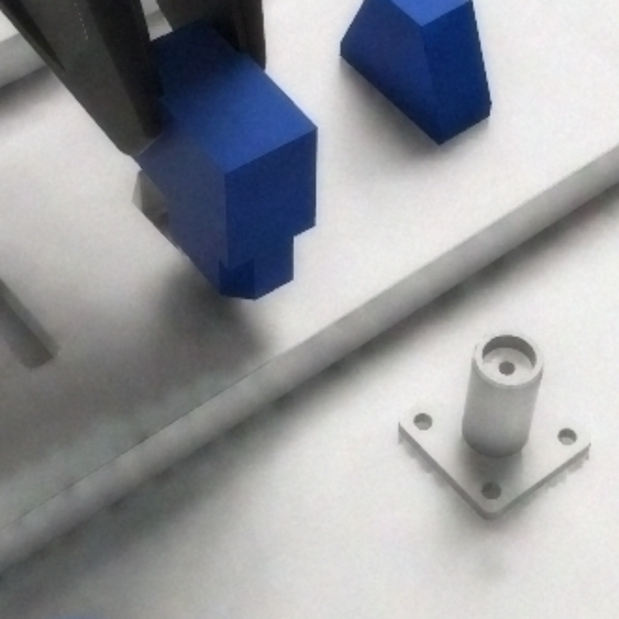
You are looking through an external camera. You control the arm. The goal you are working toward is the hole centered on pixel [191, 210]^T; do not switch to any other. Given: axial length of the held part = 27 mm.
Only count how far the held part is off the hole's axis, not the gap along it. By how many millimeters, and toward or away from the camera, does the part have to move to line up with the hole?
11.5 mm away from the camera.
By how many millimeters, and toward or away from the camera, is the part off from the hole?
11.5 mm toward the camera.
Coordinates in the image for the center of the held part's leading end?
(224, 249)
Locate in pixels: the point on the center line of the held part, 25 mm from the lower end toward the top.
(217, 102)
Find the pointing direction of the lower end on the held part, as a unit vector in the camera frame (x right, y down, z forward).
[-0.06, 0.61, 0.79]
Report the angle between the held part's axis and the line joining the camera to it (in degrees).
40 degrees
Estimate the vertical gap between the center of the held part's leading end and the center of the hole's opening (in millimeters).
6.0 mm
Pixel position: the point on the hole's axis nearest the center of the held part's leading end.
(189, 178)
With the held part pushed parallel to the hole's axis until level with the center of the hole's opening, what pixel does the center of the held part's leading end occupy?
(225, 280)
